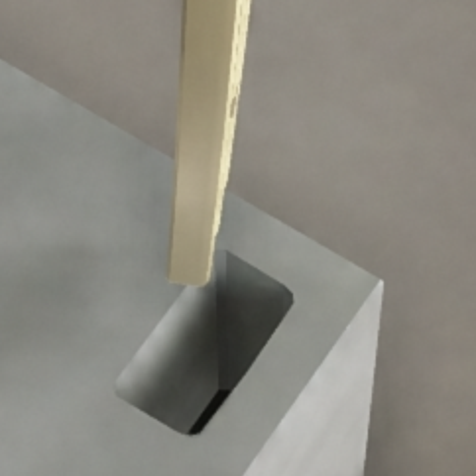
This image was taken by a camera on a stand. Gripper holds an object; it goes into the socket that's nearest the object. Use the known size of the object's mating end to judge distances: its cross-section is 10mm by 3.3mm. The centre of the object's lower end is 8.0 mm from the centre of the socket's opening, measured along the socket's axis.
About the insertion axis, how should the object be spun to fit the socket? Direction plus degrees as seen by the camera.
CW 25°

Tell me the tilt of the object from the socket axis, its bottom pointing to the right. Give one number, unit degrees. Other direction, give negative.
-3

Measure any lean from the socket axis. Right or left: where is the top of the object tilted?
right

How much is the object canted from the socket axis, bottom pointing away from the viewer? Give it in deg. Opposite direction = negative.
5

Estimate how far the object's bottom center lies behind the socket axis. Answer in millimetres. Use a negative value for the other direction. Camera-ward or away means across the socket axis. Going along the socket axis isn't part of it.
5.4

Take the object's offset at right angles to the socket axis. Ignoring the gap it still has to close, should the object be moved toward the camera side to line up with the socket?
Yes

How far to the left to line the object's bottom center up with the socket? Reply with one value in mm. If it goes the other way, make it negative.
-0.4

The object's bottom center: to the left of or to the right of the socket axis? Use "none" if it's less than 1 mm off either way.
none
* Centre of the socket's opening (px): [206, 342]
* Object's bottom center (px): [197, 229]
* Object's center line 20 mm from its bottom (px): [210, 111]
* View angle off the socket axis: 25 degrees
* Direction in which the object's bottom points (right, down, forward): [-0.13, 0.46, 0.88]
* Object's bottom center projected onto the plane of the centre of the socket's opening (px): [199, 278]
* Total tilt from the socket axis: 6 degrees
